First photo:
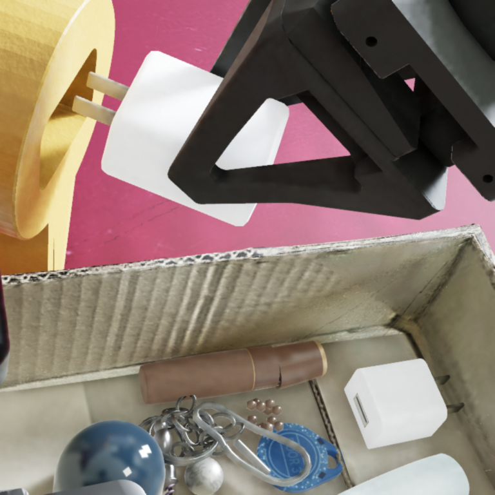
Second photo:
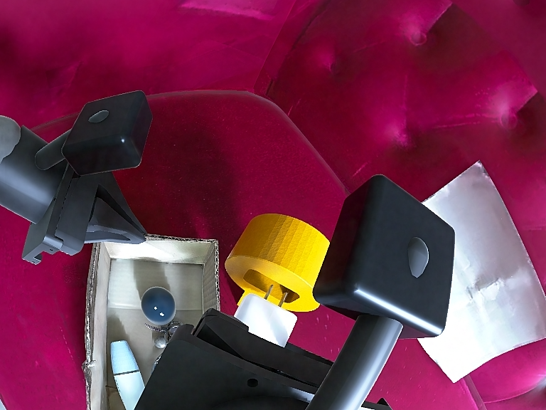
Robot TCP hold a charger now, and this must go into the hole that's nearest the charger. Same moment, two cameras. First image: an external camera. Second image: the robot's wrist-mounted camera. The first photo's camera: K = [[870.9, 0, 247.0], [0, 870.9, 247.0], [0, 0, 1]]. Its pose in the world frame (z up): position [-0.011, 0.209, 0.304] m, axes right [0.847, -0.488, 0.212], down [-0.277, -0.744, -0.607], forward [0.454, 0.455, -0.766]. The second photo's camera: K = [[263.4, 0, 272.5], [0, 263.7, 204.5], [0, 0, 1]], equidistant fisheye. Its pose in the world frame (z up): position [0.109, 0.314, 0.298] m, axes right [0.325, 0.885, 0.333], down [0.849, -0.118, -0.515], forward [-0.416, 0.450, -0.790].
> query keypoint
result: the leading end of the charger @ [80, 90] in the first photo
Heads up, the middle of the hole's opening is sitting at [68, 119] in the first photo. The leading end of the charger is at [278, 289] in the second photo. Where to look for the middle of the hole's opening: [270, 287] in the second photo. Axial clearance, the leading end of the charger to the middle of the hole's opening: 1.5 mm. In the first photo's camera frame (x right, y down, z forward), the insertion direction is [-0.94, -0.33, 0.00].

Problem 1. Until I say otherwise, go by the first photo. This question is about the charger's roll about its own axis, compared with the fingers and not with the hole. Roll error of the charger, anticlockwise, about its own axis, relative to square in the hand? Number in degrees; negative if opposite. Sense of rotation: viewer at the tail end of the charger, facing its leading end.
1.6

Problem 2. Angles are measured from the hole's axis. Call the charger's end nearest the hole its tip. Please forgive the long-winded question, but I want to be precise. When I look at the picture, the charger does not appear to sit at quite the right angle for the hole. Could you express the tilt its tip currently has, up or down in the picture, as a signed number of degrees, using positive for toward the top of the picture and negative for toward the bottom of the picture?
+3.0°

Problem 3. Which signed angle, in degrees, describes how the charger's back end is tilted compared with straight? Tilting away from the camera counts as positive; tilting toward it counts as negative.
+4.4°

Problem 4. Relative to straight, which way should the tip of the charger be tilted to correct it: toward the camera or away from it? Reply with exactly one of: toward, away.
away

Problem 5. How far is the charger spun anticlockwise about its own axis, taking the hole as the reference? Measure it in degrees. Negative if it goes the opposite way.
-0.8

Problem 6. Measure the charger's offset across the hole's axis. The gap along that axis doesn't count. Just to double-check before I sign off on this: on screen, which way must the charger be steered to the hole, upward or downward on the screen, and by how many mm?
Downward, 9.9 mm
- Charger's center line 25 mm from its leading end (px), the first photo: [153, 120]
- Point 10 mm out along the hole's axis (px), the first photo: [98, 129]
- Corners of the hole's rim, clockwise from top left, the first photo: [98, 39], [91, 109], [38, 199], [41, 130]
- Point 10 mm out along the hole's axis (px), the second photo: [265, 297]
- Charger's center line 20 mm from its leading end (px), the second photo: [268, 311]
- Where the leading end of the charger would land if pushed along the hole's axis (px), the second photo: [279, 287]
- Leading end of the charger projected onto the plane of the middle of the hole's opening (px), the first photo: [76, 88]
